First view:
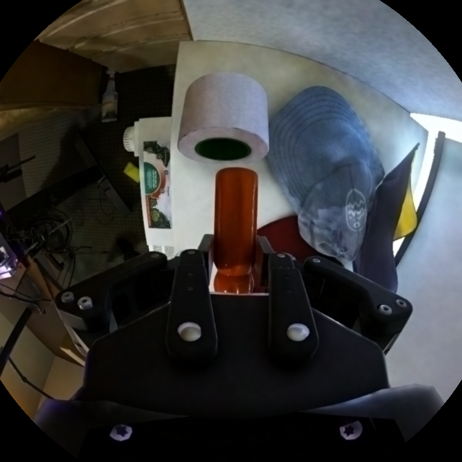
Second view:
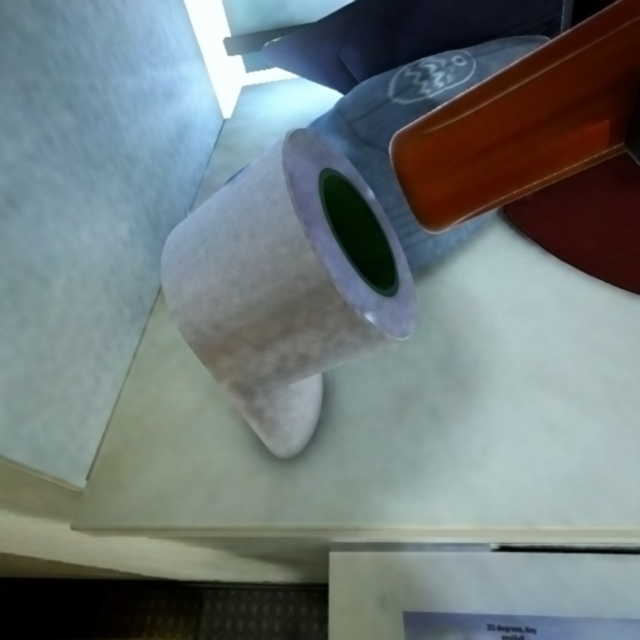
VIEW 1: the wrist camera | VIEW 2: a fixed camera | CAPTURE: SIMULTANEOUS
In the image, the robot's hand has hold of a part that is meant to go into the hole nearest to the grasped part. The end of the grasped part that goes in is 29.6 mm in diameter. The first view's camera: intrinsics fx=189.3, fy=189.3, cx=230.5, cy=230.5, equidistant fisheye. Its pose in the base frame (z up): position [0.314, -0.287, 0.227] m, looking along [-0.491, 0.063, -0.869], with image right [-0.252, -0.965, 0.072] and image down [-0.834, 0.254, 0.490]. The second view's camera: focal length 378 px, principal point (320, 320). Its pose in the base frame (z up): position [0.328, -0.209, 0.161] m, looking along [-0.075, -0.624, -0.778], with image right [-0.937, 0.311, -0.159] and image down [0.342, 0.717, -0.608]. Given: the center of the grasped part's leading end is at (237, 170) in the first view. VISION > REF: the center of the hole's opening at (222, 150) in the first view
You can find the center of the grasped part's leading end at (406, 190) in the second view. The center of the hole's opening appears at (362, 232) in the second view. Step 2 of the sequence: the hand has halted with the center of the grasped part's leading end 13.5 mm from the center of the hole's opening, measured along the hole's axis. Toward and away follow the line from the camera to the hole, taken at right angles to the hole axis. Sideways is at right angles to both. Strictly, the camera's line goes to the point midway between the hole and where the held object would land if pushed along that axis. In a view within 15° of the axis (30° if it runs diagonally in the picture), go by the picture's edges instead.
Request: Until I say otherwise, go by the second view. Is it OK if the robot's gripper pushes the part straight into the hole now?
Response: No. Swing the part's rear end 4° toward the top of the picture and 4° to the near side, pivoting on its leading end. Move the part 3.8 mm toward the bottom of the picture and 10.3 mm to the near side. Then guide it straight in.
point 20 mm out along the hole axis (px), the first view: (221, 177)
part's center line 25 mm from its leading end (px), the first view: (236, 206)
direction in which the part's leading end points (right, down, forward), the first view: [0.03, -0.99, -0.10]
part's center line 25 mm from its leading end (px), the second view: (499, 142)
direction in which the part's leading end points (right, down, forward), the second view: [-0.84, 0.34, 0.42]
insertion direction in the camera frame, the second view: [-0.78, 0.37, 0.50]
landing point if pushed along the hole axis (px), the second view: (365, 215)
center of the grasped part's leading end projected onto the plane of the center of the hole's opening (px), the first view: (237, 153)
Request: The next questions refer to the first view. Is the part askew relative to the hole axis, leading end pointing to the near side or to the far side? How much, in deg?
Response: 6° to the near side
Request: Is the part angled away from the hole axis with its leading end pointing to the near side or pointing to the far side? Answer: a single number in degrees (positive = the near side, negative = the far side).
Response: 6
